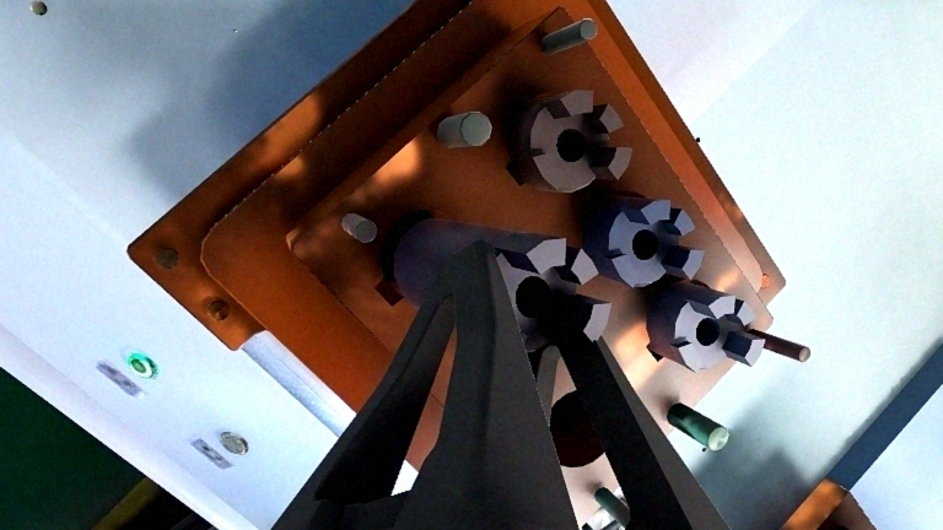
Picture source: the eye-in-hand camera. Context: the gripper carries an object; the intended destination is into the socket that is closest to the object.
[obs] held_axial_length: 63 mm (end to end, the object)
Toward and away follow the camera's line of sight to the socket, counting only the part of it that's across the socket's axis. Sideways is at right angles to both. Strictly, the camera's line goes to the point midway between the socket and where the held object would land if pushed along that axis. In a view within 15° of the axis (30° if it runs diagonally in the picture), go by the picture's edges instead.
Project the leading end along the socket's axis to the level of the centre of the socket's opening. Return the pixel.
(430, 262)
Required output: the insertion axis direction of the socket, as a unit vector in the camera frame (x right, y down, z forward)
[-0.32, -0.15, 0.94]
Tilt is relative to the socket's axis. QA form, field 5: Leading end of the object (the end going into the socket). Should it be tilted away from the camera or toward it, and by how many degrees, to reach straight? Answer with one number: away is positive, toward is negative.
9°
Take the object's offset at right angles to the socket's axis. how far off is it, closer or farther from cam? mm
farther, 2.5 mm
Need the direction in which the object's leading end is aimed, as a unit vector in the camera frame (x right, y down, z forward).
[-0.49, -0.14, 0.86]
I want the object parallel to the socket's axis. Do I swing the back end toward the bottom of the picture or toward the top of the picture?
Down
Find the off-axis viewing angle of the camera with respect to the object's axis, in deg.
27 degrees
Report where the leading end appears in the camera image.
(435, 264)
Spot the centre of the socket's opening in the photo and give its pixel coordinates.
(422, 260)
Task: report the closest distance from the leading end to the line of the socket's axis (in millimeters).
2.6 mm
